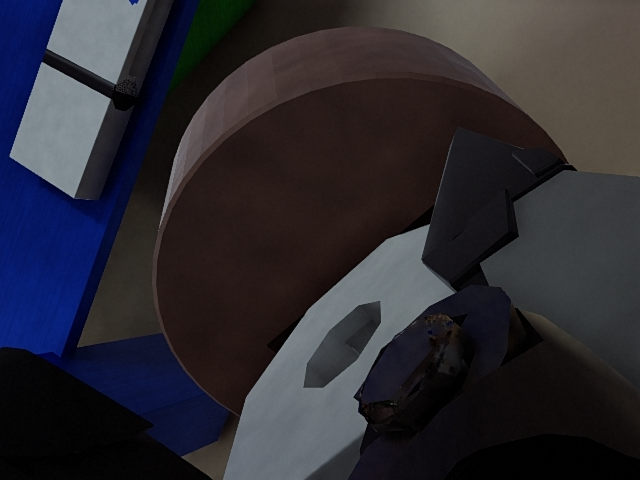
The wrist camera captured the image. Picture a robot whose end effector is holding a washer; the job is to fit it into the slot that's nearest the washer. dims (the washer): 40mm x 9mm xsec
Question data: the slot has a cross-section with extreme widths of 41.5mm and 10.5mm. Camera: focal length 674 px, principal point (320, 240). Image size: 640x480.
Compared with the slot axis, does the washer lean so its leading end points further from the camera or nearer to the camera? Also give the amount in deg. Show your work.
Leading end at (368, 293)
20 mm back along its center line: (368, 366)
If it were straight, that would be at (393, 384)
The difference has a component of 21.4 px nearer to the camera
At about 6.06 px/mm, that's 21.4 / 6.06 = 3.5 mm
Its rear end leans asin(3.5 / 20) = 10° that way, so its leading end points further from the camera
So: further, 10°

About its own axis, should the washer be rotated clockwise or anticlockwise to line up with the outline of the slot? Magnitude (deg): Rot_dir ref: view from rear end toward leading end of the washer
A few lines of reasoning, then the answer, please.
Across its leading end, its midline runs from (322, 332) to (416, 251)
Matched to the slot, that would run from (321, 331) to (417, 253)
So it's rolled about 2° anticlockwise
So: clockwise, 2°

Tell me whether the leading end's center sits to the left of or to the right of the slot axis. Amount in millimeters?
left, 1.3 mm

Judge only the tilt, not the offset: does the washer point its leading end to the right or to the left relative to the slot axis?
right

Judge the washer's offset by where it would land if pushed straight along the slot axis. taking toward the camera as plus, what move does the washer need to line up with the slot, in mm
-6.1 mm

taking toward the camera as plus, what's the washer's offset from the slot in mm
+6.1 mm

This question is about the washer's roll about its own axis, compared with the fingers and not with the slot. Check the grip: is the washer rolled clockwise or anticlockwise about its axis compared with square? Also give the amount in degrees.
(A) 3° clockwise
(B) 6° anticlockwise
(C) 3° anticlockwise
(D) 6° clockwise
A

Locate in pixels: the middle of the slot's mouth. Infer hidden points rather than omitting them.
(375, 289)

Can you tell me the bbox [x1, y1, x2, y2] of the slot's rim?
[265, 188, 492, 376]

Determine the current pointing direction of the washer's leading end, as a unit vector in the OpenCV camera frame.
[0.07, -0.38, 0.92]

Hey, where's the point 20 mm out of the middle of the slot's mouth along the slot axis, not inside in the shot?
(399, 369)

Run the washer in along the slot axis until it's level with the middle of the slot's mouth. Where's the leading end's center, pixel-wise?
(359, 261)

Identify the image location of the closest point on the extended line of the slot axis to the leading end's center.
(385, 322)
